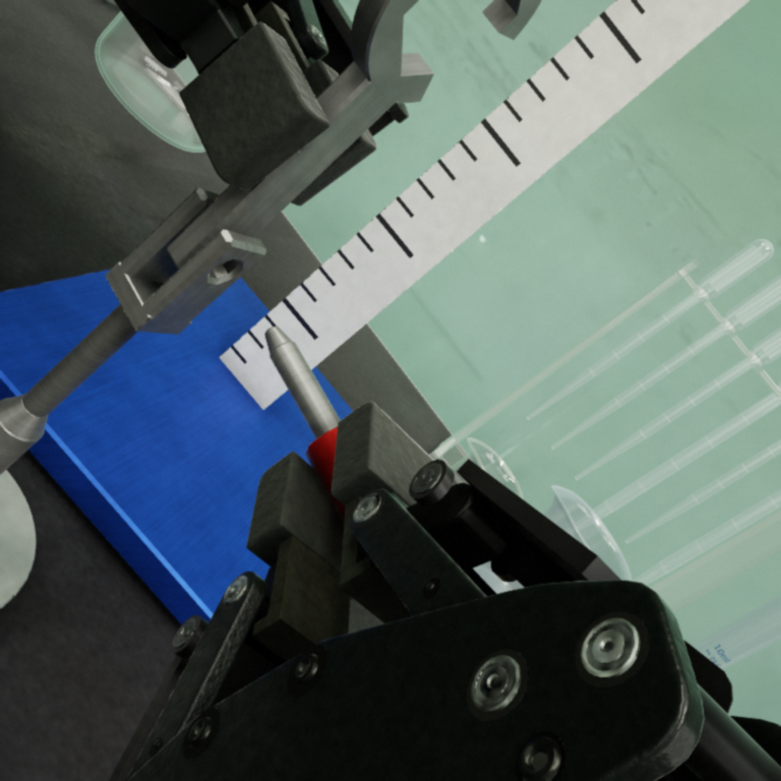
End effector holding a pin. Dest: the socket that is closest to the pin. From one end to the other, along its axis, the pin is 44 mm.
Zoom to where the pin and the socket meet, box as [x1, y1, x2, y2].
[110, 200, 400, 490]
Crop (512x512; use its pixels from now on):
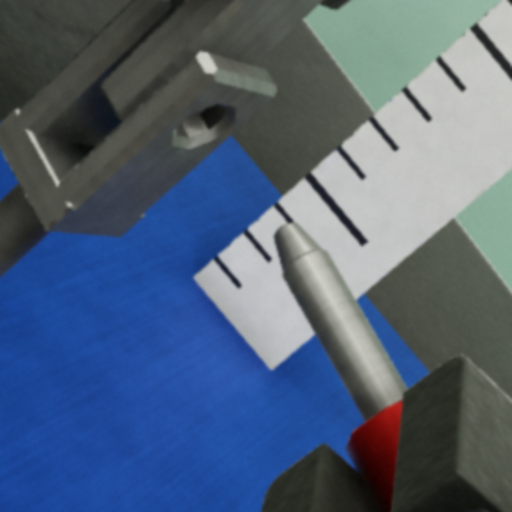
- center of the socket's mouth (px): (204, 125)
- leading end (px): (284, 228)
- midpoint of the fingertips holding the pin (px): (430, 468)
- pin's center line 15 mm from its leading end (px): (358, 357)
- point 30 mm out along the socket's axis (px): (347, 370)
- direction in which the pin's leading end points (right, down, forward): [-0.50, -0.83, 0.22]
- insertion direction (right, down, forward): [-0.51, -0.83, 0.23]
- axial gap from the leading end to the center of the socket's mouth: 15 mm
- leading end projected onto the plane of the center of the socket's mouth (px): (211, 105)

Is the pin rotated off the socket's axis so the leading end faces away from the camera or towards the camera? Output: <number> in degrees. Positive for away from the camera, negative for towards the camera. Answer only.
0

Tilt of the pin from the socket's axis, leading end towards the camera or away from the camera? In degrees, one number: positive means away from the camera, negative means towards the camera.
0

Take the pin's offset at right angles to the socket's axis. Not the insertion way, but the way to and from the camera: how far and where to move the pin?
3 mm farther from the camera

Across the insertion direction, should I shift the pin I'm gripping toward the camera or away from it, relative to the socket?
I should shift it away from the camera.
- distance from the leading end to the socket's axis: 3 mm
